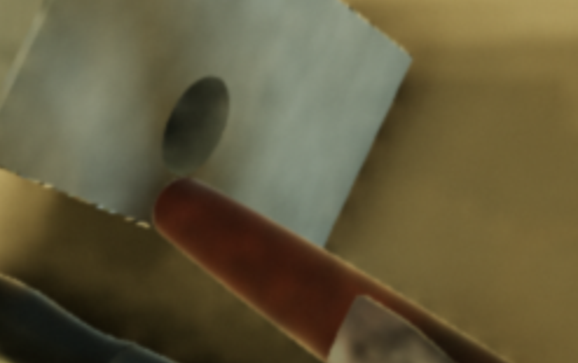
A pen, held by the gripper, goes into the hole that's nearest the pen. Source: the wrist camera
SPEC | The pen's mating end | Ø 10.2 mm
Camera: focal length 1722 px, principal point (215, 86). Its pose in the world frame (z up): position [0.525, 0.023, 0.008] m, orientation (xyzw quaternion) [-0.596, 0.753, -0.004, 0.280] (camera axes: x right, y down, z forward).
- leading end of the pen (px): (175, 204)
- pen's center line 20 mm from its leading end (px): (284, 276)
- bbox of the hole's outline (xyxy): [162, 76, 229, 175]
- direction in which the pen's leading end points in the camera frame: [-0.62, -0.35, 0.70]
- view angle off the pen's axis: 46 degrees
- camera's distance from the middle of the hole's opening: 21.1 cm
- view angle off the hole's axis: 58 degrees
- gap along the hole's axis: 4 mm
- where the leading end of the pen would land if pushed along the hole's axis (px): (150, 192)
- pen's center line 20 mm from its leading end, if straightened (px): (311, 271)
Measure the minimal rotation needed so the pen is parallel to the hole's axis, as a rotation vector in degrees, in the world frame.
[10, -8, 6]
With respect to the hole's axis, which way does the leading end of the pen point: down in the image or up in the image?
up
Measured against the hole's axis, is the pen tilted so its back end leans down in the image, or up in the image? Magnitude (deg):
5 degrees down
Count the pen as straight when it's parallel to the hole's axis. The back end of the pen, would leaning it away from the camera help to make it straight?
Yes
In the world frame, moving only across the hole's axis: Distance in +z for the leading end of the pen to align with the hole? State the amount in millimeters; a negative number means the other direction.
-2
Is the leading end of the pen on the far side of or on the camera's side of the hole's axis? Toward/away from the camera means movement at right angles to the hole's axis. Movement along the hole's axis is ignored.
camera's side
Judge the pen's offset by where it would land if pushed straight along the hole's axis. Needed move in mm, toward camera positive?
-3 mm
